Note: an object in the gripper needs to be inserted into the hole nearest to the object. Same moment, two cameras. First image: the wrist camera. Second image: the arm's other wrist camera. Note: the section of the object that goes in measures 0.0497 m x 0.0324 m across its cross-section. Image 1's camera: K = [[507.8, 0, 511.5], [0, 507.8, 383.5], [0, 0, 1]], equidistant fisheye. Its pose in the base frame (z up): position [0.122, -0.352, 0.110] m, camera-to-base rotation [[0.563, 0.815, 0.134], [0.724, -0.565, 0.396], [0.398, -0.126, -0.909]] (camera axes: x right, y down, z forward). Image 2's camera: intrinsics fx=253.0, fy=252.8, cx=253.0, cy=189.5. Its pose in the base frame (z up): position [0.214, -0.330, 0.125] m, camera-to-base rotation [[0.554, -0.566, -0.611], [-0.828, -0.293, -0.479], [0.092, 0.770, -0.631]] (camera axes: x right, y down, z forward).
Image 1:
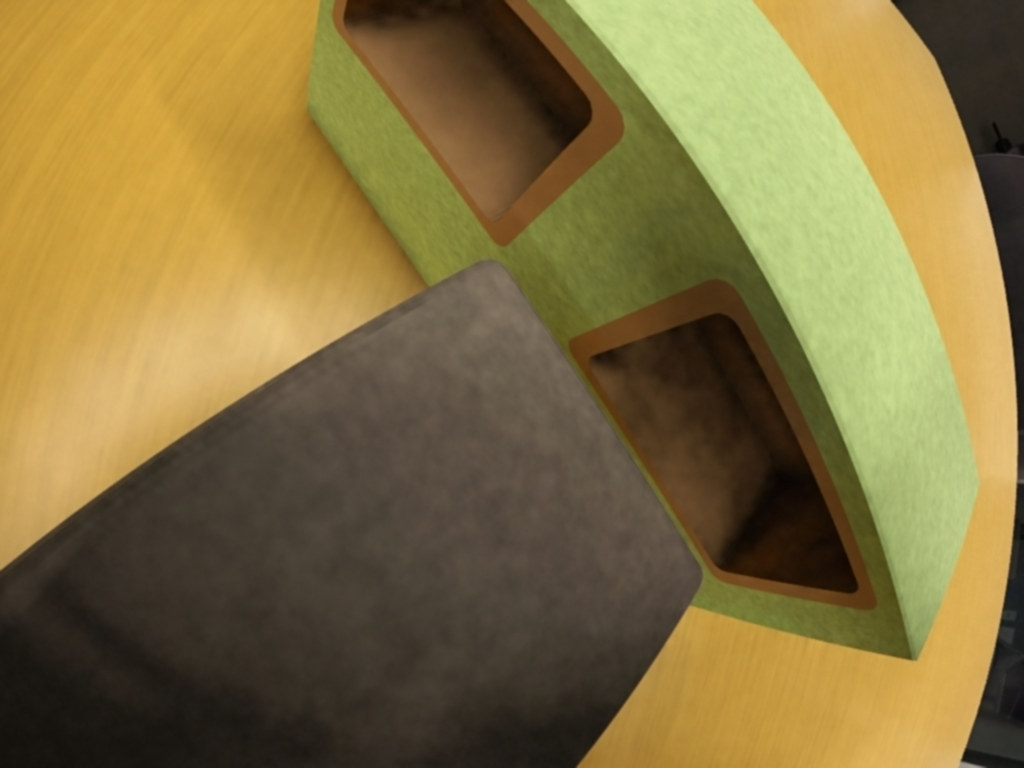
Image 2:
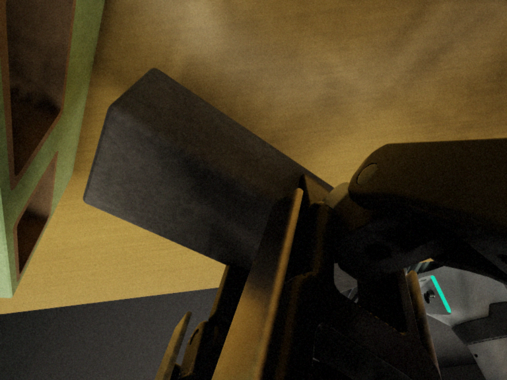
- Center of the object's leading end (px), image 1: (542, 449)
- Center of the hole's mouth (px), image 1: (726, 476)
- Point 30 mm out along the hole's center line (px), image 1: (596, 623)
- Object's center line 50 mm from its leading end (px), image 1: (252, 712)
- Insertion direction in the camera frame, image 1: [0.72, -0.57, 0.40]
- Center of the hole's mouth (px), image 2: (43, 74)
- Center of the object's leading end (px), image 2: (114, 136)
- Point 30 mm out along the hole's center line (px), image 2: (161, 123)
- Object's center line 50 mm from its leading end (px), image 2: (231, 198)
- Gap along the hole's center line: 18.5 mm
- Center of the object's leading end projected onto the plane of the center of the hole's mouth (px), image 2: (52, 113)
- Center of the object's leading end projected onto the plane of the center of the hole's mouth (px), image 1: (625, 375)

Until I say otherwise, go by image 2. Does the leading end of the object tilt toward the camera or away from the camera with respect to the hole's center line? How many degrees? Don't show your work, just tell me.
Away, 9.0°

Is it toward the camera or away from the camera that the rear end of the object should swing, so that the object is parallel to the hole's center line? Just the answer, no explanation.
Away

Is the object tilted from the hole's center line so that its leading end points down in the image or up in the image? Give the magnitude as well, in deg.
Up, 9.0°

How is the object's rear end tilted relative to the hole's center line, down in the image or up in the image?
Down

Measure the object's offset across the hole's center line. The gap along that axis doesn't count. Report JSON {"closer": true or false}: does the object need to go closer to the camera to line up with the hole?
{"closer": true}

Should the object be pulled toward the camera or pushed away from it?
pulled

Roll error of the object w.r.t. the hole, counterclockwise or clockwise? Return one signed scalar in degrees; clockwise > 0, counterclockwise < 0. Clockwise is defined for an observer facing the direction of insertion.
-0.2
